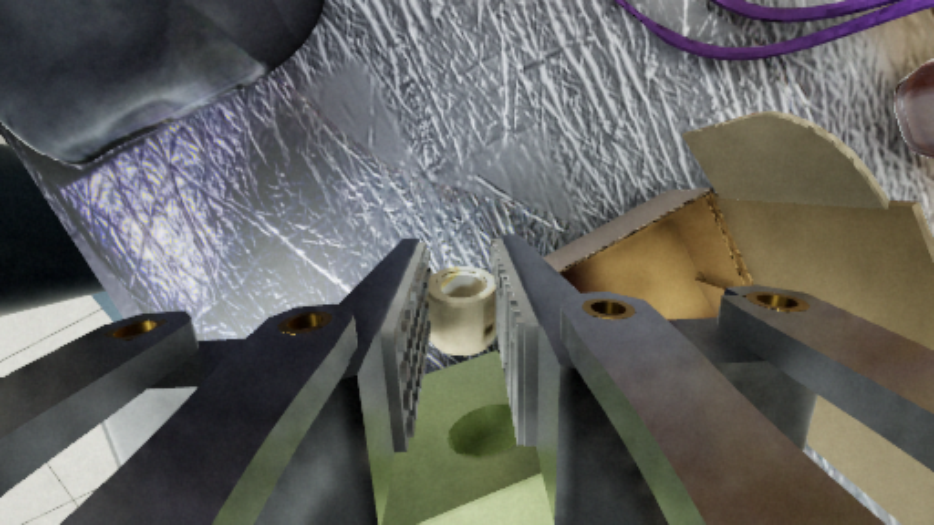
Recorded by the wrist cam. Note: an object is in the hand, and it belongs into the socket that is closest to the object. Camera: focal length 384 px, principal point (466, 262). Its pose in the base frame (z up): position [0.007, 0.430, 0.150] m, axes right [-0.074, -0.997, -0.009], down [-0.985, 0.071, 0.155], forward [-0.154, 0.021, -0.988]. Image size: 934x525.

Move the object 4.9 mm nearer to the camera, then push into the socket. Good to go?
No. Tilt the object's back end 10.6° to the left and 22.2° further from the camera, pivoting on its leading end. Then make that move, and push it straight in.

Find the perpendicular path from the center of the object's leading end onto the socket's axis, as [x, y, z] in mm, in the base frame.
[0.1, -0.3, 4.8]

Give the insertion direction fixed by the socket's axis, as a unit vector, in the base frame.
[-0.98, -0.18, 0.00]

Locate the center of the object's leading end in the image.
(463, 333)

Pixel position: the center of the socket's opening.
(488, 427)

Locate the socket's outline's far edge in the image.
(482, 406)

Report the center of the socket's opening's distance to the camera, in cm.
11.5 cm

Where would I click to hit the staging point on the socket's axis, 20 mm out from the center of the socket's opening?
(469, 361)

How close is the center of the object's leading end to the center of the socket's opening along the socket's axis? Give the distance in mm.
26.3 mm

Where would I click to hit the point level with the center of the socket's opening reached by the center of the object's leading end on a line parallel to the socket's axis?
(486, 418)

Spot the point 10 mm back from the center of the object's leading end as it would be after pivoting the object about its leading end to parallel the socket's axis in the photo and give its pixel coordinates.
(453, 299)
